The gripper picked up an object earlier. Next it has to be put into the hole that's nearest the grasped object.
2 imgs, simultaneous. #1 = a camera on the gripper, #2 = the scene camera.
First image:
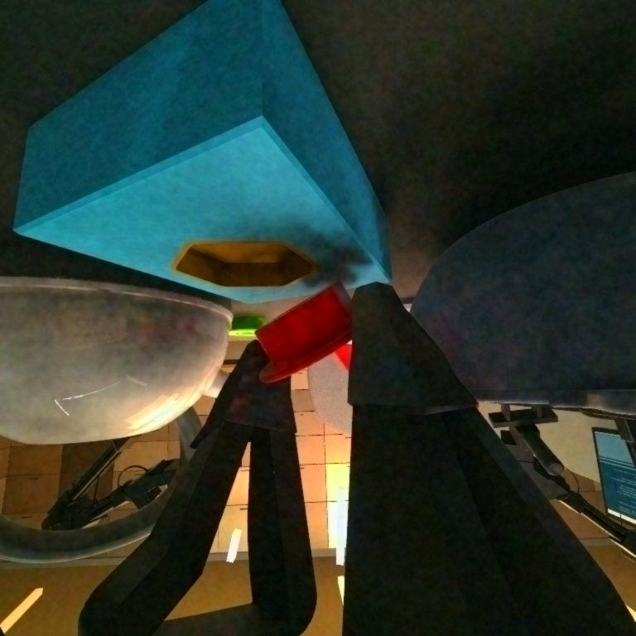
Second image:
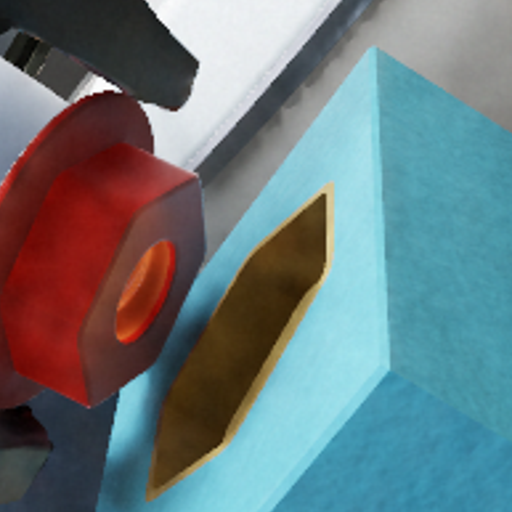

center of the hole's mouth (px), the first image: (247, 269)
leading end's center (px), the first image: (297, 305)
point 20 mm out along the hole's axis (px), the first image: (247, 350)
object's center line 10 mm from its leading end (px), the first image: (316, 337)
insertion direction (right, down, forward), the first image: [-0.04, -0.98, 0.18]
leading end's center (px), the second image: (147, 292)
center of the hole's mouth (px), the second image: (239, 340)
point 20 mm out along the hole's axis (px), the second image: (65, 238)
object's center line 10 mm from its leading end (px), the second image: (69, 256)
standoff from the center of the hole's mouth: 7.7 mm
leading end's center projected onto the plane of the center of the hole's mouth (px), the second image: (208, 328)
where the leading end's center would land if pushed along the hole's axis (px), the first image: (297, 277)
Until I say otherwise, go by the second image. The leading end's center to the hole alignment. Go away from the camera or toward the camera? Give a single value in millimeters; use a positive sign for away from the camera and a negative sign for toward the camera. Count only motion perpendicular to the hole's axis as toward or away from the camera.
-14.1
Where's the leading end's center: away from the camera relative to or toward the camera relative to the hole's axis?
away
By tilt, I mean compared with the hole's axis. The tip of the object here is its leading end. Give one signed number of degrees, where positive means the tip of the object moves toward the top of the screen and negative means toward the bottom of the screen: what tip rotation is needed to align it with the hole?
-5
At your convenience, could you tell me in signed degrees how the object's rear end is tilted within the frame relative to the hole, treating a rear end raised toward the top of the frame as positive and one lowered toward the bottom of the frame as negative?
-5°
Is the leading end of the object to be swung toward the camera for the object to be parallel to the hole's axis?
no
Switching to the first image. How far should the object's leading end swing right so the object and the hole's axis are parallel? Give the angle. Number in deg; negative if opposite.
31
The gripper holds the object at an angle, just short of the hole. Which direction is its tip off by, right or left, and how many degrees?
Left, 31 degrees
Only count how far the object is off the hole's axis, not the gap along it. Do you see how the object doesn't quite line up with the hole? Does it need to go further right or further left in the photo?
It needs to go further left.
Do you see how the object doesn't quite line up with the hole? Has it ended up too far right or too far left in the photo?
It's ended up too far right.
